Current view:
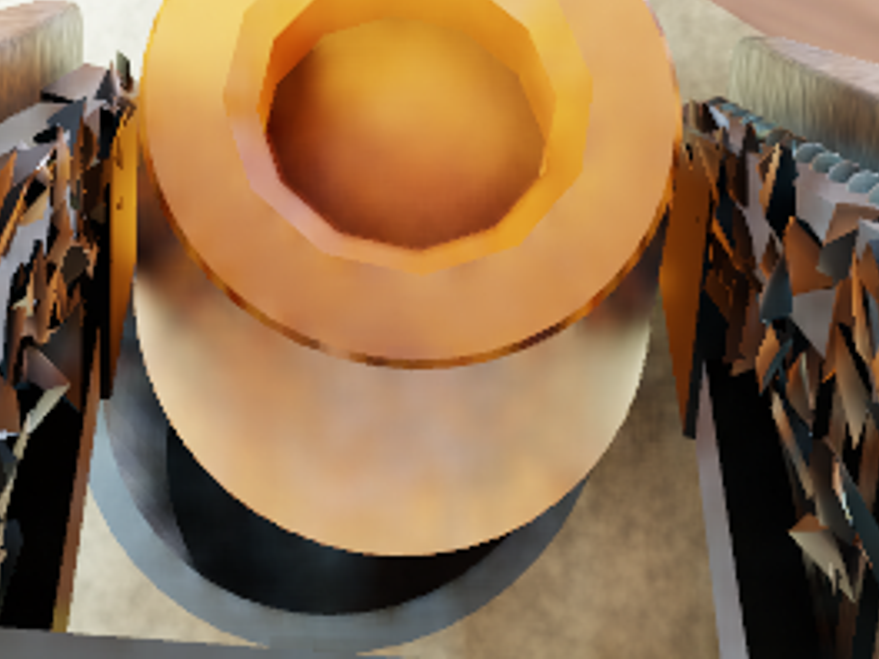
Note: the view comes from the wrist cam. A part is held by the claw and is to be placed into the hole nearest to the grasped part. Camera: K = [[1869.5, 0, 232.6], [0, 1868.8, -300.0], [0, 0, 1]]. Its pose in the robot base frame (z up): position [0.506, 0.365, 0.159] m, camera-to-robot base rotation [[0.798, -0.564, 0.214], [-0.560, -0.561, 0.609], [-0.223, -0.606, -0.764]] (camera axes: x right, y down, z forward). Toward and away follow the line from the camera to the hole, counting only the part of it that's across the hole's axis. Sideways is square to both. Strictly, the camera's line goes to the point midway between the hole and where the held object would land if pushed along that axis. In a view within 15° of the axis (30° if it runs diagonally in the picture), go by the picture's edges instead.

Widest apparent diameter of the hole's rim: 489 px
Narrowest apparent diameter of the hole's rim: 466 px
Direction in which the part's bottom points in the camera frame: [0.04, 0.57, 0.82]
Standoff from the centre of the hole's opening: 13 mm
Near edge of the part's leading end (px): (510, 532)

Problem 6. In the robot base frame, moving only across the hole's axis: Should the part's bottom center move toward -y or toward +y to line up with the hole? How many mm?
4 mm +y

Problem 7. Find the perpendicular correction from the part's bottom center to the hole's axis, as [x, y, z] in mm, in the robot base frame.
[-4.4, 3.8, 0.0]
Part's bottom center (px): (389, 280)
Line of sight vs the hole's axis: 21 deg

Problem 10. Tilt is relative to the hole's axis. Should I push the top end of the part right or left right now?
Left

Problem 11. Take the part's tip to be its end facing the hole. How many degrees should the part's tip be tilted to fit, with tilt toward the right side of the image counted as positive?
8°

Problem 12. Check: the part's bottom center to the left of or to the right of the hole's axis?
Right

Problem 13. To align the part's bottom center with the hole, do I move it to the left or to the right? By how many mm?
5 mm left
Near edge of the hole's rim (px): (442, 587)

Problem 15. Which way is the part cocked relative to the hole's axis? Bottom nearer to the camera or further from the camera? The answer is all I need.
Further

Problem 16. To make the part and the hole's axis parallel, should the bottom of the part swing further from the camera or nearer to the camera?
Nearer

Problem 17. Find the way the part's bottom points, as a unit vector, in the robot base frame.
[-0.11, 0.16, -0.98]
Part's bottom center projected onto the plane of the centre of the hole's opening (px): (422, 356)

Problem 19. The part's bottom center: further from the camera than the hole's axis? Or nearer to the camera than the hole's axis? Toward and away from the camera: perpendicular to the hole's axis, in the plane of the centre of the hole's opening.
Nearer

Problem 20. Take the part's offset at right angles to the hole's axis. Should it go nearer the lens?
No
